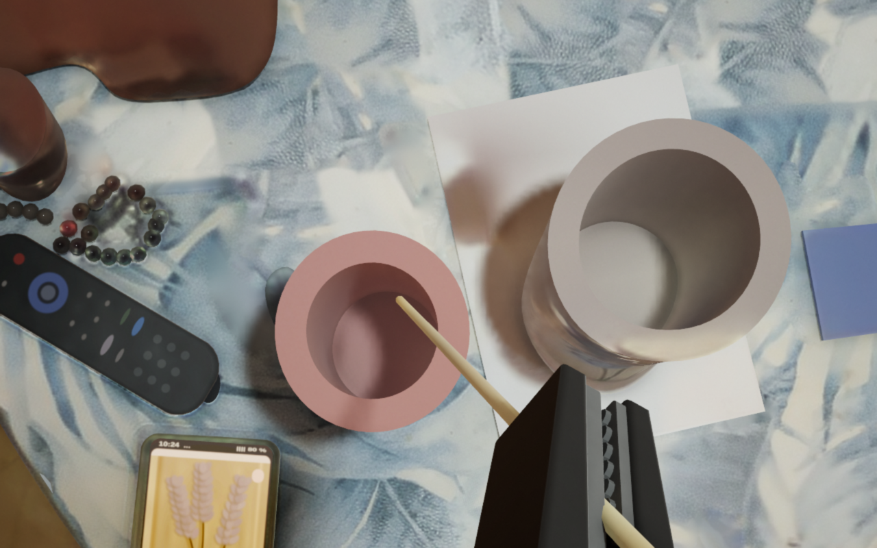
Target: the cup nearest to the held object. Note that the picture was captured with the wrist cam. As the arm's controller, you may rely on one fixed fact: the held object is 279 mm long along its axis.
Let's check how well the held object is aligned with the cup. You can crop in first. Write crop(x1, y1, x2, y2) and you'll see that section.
crop(270, 160, 590, 480)
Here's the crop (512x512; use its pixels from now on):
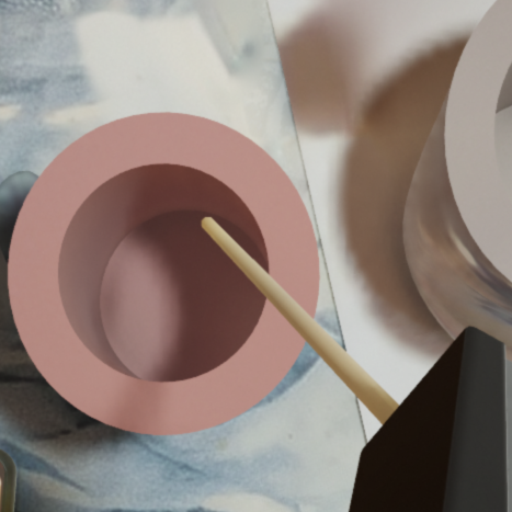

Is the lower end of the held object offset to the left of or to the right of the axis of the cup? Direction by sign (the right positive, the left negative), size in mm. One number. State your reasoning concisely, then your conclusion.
Leading end at (207, 223), cup at (164, 272)
Gap along the axis ≈ 21.9 mm
Pushed straight in, it lands at (211, 230)
Its miss has a component of 47.0 px to the right
Scale that way ≈ 4.0 px/mm
Offset = 47.0 / 4.0 = 11.8 mm
=> 11.8

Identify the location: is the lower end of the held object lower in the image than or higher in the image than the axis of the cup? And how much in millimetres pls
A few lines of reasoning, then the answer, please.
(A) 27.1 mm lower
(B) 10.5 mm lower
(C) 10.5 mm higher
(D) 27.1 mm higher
Leading end at (207, 223), cup at (164, 272)
Gap along the axis ≈ 21.9 mm
Pushed straight in, it lands at (211, 230)
Its miss has a component of 41.8 px toward the top of the picture
Scale that way ≈ 3.99 px/mm
Offset = 41.8 / 3.99 = 10.5 mm
=> C

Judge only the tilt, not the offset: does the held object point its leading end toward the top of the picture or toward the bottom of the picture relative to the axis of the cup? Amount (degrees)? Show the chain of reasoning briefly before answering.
Leading end at (207, 223)
50 mm back along its center line: (236, 252)
If it were straight, that would be at (197, 205)
The difference has a component of 47.1 px toward the bottom of the picture
At about 4.83 px/mm, that's 47.1 / 4.83 = 9.8 mm
Its rear end leans asin(9.8 / 50) = 11° that way, so its leading end points toward the top of the picture
=> 11 degrees up

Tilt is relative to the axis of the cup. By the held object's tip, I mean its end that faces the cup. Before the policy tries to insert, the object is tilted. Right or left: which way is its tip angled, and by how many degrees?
Left, 9 degrees

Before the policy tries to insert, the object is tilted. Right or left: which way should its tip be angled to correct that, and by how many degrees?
Right, 9 degrees
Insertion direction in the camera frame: [0.00, 0.10, 0.99]
